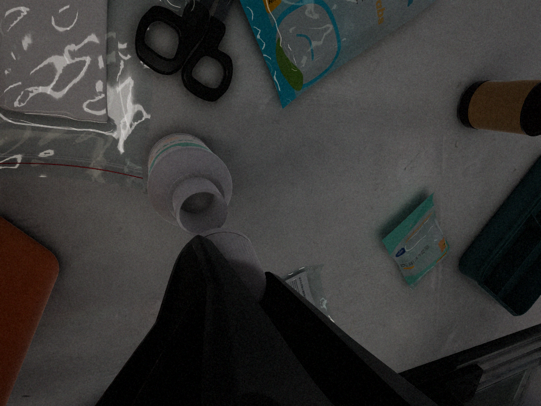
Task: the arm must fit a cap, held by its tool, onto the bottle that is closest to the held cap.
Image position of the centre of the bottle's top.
[202, 213]
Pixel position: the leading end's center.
[218, 258]
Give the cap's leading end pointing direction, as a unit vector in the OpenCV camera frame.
[-0.31, -0.43, 0.85]
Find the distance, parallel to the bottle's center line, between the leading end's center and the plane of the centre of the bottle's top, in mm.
22.1 mm
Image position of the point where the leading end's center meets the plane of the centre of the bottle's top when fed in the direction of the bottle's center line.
[209, 234]
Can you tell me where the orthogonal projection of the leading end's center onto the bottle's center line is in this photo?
[211, 234]
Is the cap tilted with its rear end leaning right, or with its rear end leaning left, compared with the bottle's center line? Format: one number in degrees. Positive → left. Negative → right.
4
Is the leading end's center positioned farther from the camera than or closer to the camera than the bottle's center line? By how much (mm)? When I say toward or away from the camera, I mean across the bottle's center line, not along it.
11.1 mm farther
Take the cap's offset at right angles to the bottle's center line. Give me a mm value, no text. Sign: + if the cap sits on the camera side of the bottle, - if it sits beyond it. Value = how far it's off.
-11.1
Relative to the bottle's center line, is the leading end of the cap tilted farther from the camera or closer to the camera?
closer
